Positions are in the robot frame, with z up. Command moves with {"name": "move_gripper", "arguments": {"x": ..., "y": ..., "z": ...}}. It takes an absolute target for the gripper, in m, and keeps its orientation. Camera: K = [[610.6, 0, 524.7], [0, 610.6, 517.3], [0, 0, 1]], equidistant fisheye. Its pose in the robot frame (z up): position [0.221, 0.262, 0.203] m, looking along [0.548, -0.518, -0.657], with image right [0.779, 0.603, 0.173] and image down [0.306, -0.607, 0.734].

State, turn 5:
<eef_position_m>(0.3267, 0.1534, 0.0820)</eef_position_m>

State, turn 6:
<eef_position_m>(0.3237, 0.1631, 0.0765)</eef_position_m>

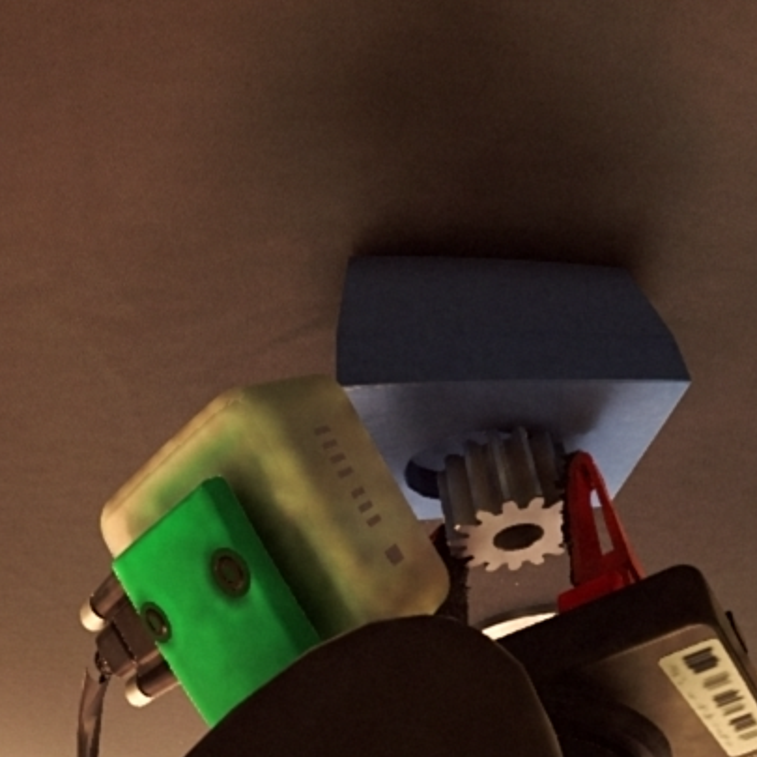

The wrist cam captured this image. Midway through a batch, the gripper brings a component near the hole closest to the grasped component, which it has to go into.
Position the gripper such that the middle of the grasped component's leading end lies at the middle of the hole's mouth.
{"name": "move_gripper", "arguments": {"x": 0.3176, "y": 0.1551, "z": 0.0718}}
